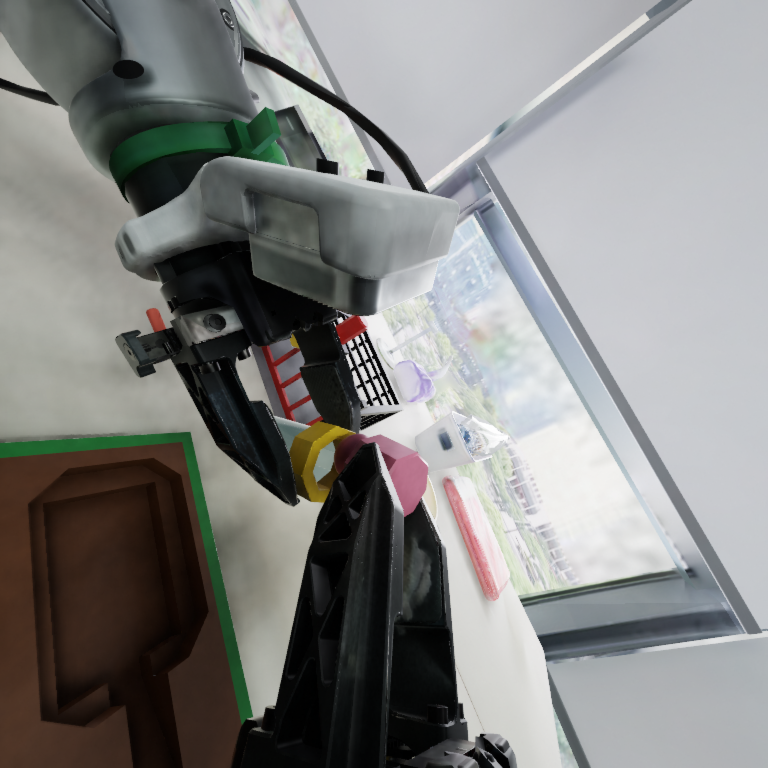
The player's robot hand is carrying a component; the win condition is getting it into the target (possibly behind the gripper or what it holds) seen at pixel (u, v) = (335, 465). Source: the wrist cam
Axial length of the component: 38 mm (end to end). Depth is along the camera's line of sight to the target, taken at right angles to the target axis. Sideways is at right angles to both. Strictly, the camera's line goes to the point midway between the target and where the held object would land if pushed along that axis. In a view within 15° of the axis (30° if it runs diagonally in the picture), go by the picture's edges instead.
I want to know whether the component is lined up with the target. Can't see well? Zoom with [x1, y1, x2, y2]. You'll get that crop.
[260, 350, 460, 550]
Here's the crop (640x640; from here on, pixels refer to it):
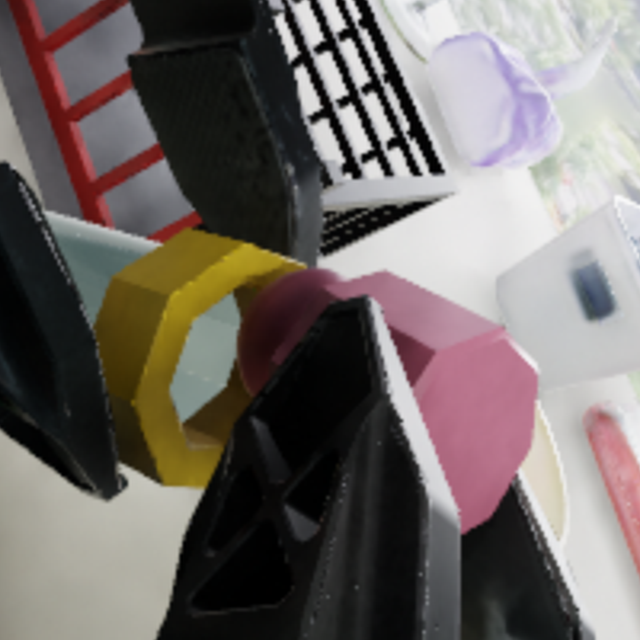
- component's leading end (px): (288, 329)
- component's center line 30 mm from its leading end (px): (423, 415)
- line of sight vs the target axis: 46.3 degrees
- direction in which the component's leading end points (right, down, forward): [-0.66, -0.19, 0.72]
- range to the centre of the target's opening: 14.4 cm
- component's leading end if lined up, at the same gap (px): (255, 374)
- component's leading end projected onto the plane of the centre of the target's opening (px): (273, 324)
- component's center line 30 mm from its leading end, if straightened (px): (450, 382)
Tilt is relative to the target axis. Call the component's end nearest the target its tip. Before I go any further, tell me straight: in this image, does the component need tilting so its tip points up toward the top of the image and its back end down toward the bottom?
No
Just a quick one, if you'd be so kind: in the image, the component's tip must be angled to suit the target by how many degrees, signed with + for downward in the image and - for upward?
+9.5°
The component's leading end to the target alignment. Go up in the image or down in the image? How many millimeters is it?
down, 8 mm
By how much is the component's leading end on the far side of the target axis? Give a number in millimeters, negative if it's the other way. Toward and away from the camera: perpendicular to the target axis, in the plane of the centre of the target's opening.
3
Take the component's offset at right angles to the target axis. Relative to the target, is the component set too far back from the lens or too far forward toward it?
Too far back from the lens, 3 mm.
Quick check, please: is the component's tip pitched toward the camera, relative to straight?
No
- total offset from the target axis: 8 mm
